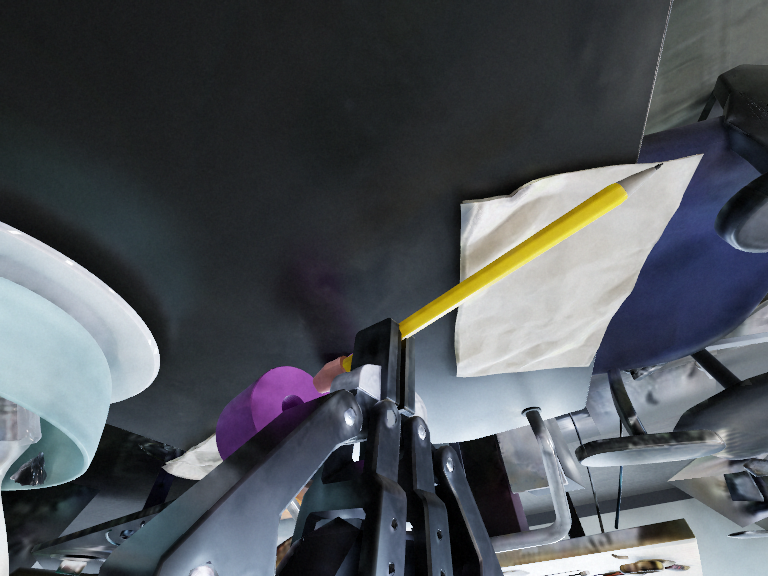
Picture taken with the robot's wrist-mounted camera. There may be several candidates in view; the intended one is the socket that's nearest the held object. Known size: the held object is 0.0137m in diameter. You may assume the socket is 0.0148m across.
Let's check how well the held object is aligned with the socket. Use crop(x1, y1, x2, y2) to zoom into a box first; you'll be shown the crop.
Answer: crop(230, 330, 360, 460)
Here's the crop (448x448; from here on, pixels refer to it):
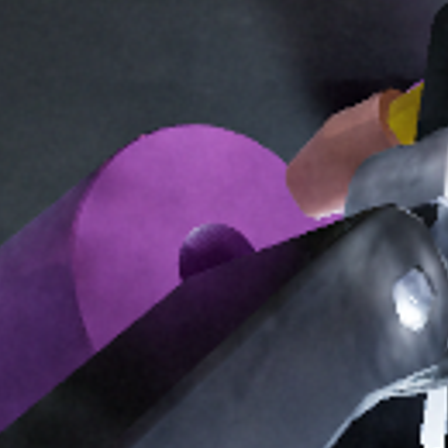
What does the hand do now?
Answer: Tilt the held object's tail end 7 degrees toward the viewer, pivoting on its leading end. Shift the held object 2.8 mm toward the bottom of the picture. Then slide it straight in.
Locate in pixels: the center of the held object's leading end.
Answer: (298, 194)
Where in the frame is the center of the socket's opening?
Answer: (220, 269)
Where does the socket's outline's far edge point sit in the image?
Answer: (253, 247)
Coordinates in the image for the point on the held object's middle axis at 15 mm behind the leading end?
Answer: (369, 148)
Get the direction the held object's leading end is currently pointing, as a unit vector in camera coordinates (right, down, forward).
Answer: [-0.76, 0.55, 0.36]
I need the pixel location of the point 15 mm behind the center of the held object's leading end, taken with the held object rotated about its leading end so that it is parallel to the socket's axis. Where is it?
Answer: (361, 151)
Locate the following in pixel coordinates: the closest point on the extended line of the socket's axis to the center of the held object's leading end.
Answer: (309, 209)
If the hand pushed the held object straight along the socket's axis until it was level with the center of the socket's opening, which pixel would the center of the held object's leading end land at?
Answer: (209, 255)
